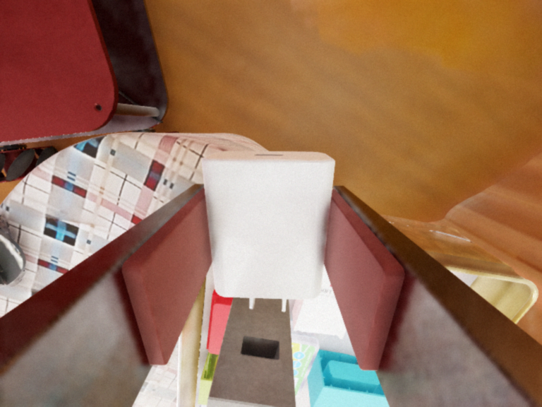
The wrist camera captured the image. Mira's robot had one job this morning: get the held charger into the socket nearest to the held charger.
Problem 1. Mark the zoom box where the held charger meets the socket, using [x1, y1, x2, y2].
[130, 137, 400, 407]
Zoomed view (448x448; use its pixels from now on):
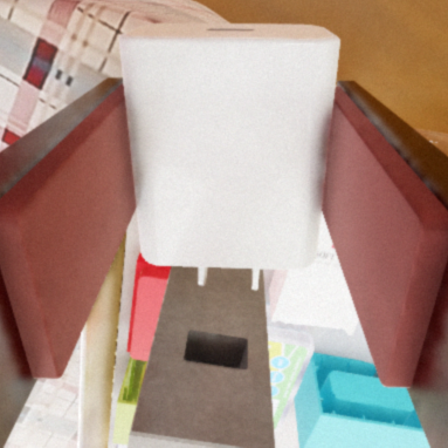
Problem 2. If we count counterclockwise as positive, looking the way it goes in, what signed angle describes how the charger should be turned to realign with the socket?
3°
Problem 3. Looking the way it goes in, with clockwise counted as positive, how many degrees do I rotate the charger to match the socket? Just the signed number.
-3
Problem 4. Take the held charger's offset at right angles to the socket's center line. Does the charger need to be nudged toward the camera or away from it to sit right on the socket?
Toward it
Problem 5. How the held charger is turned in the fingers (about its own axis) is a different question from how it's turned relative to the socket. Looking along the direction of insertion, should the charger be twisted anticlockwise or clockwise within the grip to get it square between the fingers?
anticlockwise
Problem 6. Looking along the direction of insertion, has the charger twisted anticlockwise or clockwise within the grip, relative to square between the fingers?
clockwise
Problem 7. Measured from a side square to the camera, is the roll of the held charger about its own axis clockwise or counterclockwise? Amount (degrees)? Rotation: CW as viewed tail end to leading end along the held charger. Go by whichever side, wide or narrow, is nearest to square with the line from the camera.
clockwise, 5°
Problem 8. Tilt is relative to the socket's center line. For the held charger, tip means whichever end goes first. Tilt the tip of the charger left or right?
Left
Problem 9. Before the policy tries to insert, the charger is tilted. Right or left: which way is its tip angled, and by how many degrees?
Right, 10 degrees
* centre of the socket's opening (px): [217, 349]
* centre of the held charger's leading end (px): [228, 283]
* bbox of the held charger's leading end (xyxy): [198, 272, 257, 294]
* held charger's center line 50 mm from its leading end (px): [229, 84]
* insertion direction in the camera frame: [-0.19, 0.92, 0.35]
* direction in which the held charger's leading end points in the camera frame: [-0.01, 0.94, 0.35]
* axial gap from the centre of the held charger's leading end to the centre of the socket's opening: 17 mm
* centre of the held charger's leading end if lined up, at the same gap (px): [229, 299]
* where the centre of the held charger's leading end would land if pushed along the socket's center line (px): [217, 331]
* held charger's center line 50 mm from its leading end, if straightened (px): [275, 90]
